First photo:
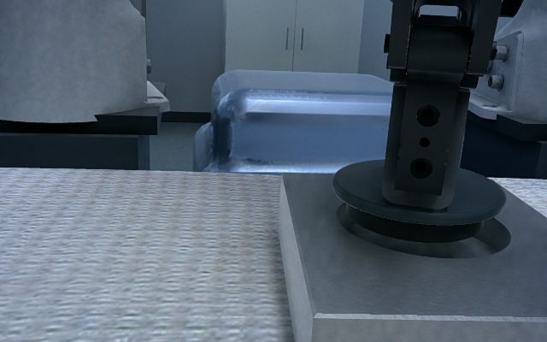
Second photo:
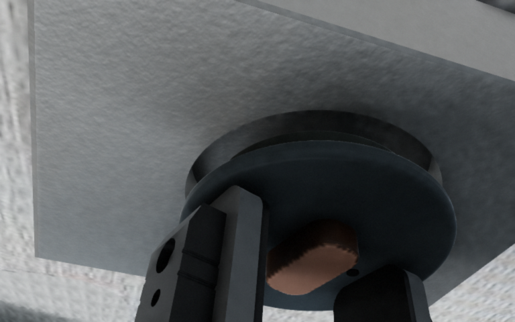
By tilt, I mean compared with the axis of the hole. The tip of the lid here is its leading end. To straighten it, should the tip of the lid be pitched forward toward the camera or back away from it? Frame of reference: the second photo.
The tip should be pitched forward toward the camera.

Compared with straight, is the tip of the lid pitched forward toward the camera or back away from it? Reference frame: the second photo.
The tip is pitched back away from the camera.

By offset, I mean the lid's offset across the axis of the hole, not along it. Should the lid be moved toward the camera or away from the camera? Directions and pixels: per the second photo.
away from the camera
